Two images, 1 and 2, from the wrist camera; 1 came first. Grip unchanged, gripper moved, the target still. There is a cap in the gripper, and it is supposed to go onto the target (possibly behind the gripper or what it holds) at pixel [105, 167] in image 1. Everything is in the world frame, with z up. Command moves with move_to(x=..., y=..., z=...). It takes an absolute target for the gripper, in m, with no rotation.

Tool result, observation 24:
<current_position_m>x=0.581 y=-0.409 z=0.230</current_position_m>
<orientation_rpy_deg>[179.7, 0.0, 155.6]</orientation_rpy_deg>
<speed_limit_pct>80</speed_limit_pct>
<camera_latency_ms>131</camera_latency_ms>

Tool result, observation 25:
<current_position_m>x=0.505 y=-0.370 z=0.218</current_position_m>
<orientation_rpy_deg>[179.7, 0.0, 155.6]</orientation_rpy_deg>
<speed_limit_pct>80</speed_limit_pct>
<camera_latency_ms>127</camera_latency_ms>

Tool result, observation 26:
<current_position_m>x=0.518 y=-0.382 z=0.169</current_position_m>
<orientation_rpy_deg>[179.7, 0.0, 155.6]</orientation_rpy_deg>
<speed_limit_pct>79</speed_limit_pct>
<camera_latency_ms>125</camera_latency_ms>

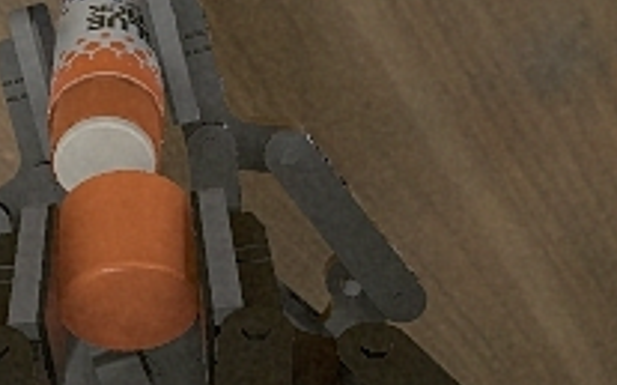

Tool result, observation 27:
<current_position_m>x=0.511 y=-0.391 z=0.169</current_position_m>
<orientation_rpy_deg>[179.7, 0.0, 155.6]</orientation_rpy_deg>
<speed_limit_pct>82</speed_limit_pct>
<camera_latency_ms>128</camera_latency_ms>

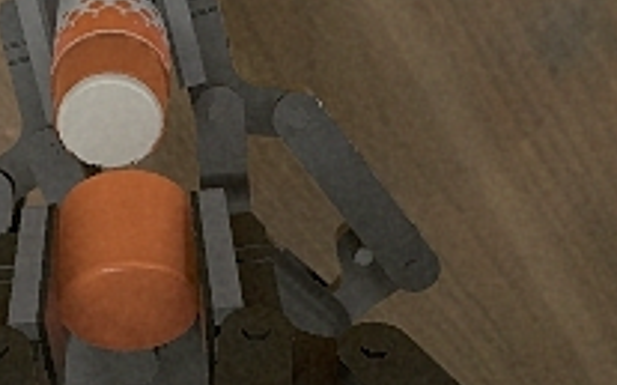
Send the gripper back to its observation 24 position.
move_to(x=0.581, y=-0.409, z=0.230)
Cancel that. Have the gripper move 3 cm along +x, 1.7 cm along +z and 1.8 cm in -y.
move_to(x=0.541, y=-0.409, z=0.186)
